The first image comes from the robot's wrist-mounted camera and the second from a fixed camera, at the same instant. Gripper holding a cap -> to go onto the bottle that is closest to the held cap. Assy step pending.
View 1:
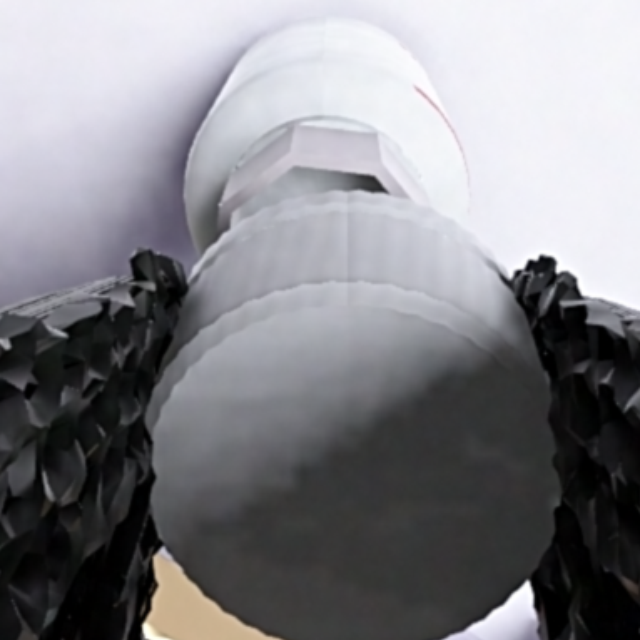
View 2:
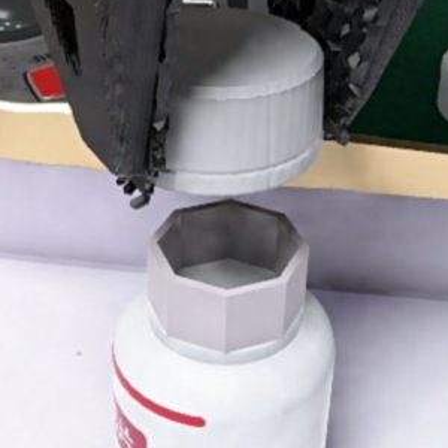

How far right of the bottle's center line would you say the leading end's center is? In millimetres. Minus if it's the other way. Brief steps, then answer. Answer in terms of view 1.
Leading end at (349, 354), bottle at (323, 262)
Gap along the axis ≈ 18.9 mm
Pushed straight on, it lands at (347, 261)
Its miss has a component of 23.6 px right
Scale that way ≈ 9.66 px/mm
Offset = 23.6 / 9.66 = 2.4 mm
Answer: 2.4

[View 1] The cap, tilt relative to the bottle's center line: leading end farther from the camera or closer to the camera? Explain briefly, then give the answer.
If it were straight, the cap would be seen about 29° from end-on
It's seen about 33° from end-on
Its tail end leans 33 - 29 = 4° farther from the camera, so its leading end points closer to the camera
Answer: Closer

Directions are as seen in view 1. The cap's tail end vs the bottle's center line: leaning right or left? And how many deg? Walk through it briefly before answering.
Leading end at (349, 354)
10 mm back along its center line: (350, 435)
If it were straight, that would be at (351, 425)
The difference has a component of 1.3 px left
At about 13.93 px/mm, that's 1.3 / 13.93 = 0.1 mm
Its tail end leans asin(0.1 / 10) = 1° that way, so its leading end points right
Answer: Left, 1°
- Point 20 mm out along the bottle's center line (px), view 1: (319, 362)
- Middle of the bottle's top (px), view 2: (228, 244)
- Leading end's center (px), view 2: (217, 144)
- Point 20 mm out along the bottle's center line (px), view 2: (232, 133)
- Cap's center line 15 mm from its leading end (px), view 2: (216, 46)
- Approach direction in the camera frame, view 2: [-0.11, 0.81, 0.58]
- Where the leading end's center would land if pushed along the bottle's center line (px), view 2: (214, 249)

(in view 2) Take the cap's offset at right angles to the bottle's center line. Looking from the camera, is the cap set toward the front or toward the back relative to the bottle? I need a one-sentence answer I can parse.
It is set toward the front.

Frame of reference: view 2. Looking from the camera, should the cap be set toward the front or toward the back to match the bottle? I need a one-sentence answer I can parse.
It should be set toward the back.
